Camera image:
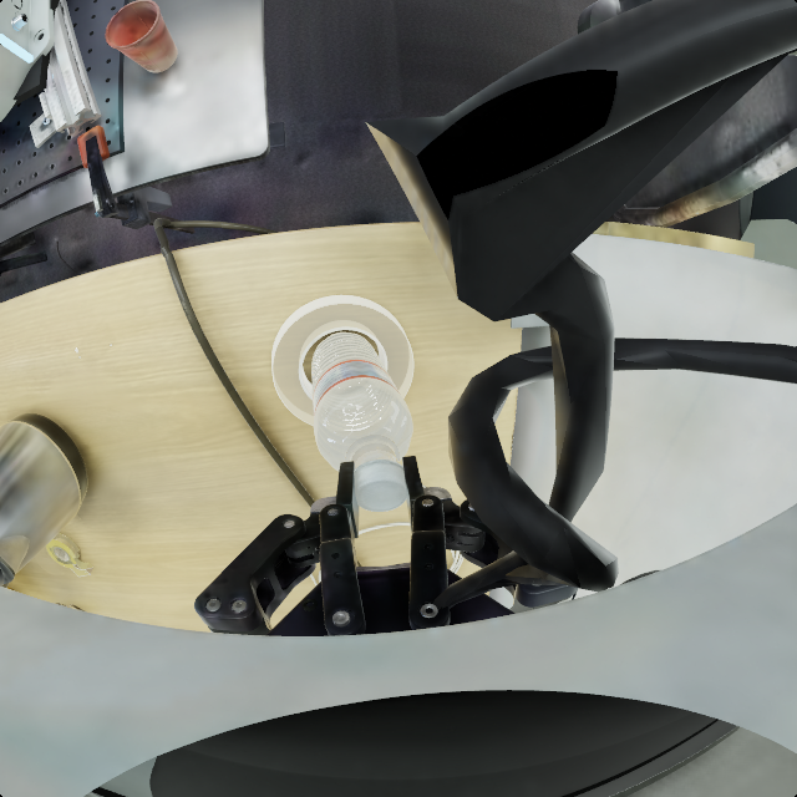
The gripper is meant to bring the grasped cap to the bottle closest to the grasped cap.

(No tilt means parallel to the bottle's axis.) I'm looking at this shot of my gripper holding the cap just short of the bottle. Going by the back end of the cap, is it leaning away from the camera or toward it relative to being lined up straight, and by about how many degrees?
Away from the camera, 13°
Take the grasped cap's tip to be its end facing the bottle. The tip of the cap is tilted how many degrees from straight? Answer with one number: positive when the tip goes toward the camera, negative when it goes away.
+13°
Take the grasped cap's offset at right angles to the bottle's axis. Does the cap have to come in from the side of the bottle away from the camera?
No
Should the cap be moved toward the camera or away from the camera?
away from the camera
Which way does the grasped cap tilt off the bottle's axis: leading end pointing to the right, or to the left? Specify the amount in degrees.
Right, 9 degrees
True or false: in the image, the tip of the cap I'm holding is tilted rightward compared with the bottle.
True
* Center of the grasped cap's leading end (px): x=379, y=478
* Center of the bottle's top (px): x=376, y=470
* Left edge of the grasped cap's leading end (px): x=351, y=483
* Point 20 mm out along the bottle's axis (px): x=383, y=493
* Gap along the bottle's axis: 10.5 mm
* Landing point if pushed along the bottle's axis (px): x=376, y=467
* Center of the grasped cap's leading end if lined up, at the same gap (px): x=379, y=482
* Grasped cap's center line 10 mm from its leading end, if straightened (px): x=383, y=490
